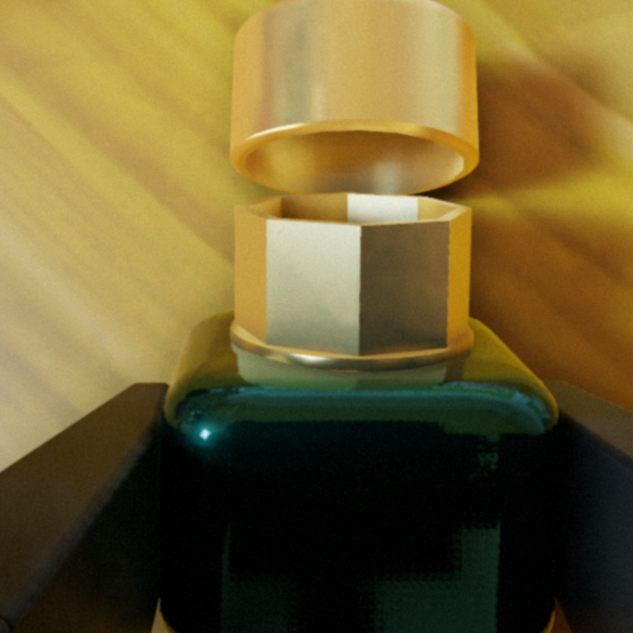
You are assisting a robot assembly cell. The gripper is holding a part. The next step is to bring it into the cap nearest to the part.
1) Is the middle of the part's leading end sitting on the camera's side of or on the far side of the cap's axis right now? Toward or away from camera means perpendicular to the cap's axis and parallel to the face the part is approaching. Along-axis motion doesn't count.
camera's side

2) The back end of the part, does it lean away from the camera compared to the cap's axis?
yes

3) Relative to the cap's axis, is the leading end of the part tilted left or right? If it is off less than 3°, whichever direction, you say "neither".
neither

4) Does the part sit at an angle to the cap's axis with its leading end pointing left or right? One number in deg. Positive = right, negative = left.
1
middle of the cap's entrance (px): x=353, y=167
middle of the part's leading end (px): x=353, y=203
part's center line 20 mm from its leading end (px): x=349, y=384
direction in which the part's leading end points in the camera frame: [0.02, -0.99, -0.10]
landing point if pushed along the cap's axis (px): x=353, y=132
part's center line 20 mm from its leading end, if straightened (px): x=352, y=392
